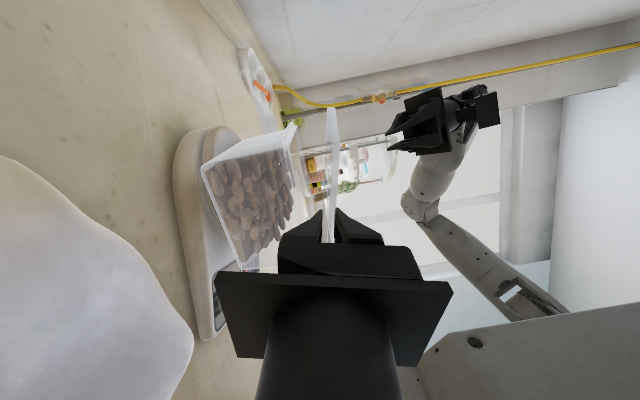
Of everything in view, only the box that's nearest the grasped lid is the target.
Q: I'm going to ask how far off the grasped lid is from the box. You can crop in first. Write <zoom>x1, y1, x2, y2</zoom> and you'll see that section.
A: <zoom>190, 70, 480, 360</zoom>
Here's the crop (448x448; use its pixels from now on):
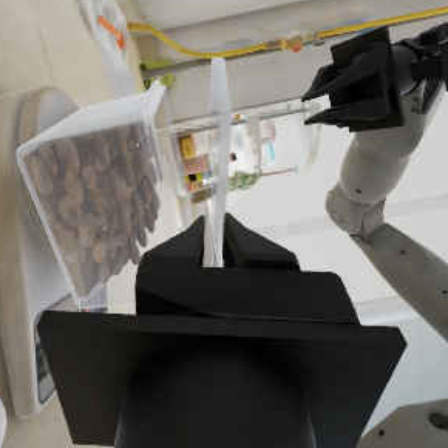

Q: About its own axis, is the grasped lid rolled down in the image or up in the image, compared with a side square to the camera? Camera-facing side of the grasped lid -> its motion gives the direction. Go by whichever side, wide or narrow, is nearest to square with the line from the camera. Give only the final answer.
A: Down

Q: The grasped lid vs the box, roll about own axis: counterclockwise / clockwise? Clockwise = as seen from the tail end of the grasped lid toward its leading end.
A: Counterclockwise

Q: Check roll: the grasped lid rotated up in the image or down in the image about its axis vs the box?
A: Down

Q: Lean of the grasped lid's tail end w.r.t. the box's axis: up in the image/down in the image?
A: Down

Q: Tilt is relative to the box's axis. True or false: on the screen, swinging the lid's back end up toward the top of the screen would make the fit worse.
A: False
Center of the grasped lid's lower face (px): (207, 166)
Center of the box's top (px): (177, 175)
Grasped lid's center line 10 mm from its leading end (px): (221, 166)
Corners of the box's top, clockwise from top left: (165, 84), (190, 203), (195, 307), (150, 116)
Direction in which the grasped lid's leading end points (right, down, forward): [-1.00, -0.04, 0.02]
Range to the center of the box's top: 27.3 cm
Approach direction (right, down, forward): [-0.98, 0.18, 0.03]
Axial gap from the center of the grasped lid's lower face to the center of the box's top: 24 mm
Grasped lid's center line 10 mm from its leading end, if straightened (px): (221, 163)
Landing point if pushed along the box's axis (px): (175, 172)
